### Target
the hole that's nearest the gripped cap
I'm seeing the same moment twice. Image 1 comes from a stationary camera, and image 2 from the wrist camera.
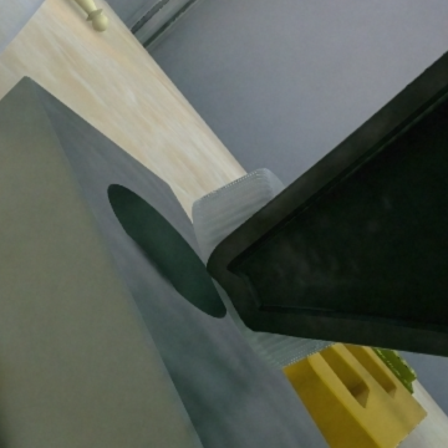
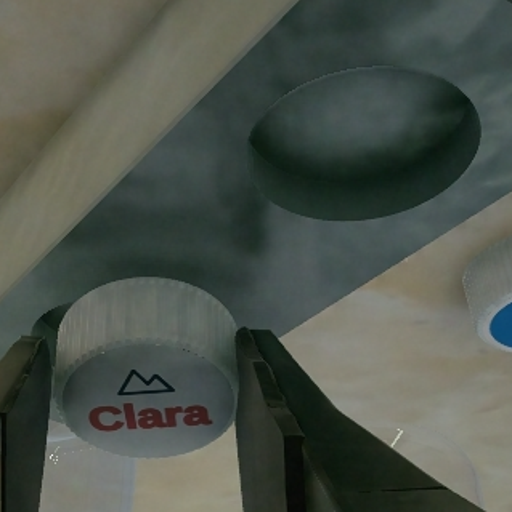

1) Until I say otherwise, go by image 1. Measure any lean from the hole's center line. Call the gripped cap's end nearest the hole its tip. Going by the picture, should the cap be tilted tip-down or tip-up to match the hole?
tip-down
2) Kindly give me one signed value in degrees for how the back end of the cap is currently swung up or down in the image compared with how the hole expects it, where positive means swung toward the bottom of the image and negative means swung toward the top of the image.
+14°
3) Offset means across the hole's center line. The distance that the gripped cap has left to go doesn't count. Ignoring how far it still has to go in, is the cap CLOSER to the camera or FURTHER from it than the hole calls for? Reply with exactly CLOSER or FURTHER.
CLOSER
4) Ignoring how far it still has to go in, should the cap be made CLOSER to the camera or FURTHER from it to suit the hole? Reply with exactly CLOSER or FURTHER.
FURTHER
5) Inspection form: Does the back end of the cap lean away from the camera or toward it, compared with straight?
The back end leans 3° toward the camera.
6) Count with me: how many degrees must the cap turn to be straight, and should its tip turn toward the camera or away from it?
3 degrees, toward the camera.
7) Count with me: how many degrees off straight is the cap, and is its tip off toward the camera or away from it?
3 degrees, away from the camera.
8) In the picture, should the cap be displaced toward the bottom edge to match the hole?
No
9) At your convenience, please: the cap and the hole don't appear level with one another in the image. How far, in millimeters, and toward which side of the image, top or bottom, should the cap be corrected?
Toward the top, 12.3 mm
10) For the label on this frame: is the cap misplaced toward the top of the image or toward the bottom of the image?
Bottom
